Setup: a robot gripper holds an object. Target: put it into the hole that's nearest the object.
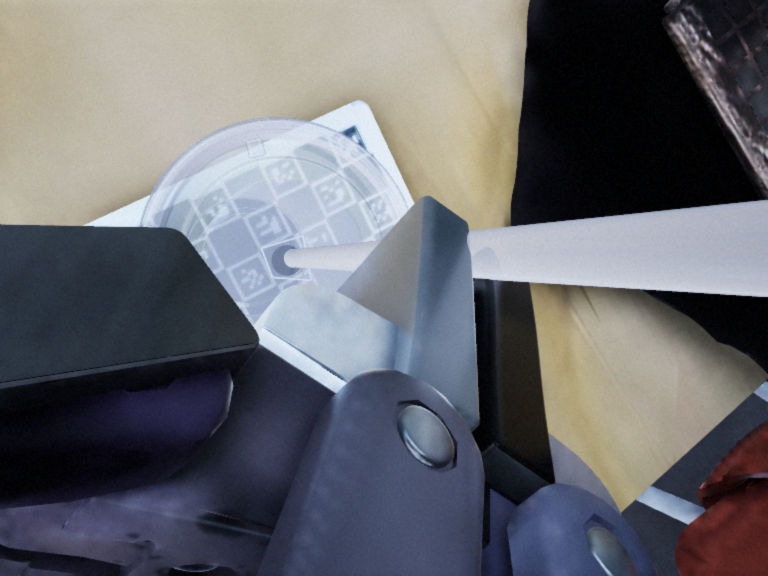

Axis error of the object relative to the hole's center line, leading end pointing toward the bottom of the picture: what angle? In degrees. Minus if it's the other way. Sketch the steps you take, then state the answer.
Leading end at (293, 258)
50 mm back along its center line: (323, 257)
If it were straight, that would be at (324, 258)
The difference has a component of 1.1 px toward the top of the picture
At about 3.92 px/mm, that's 1.1 / 3.92 = 0.3 mm
Its back end leans asin(0.3 / 50) = 0° that way
So: 0
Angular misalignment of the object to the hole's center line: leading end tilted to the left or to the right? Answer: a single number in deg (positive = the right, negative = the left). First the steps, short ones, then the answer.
Leading end at (293, 258)
50 mm back along its center line: (323, 257)
If it were straight, that would be at (324, 258)
The difference has a component of 1.6 px to the left
At about 3.85 px/mm, that's 1.6 / 3.85 = 0.4 mm
Its back end leans asin(0.4 / 50) = 0° that way
So: 0
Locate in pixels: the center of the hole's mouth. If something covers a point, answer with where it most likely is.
(291, 259)
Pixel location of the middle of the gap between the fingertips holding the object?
(424, 287)
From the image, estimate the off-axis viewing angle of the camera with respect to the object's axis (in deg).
9°
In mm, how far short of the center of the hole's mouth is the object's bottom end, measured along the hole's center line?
Hard to tell from nearly end-on: roughly 6 to 31 mm. A side view would help.
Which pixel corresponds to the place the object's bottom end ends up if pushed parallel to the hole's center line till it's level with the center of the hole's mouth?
(283, 258)
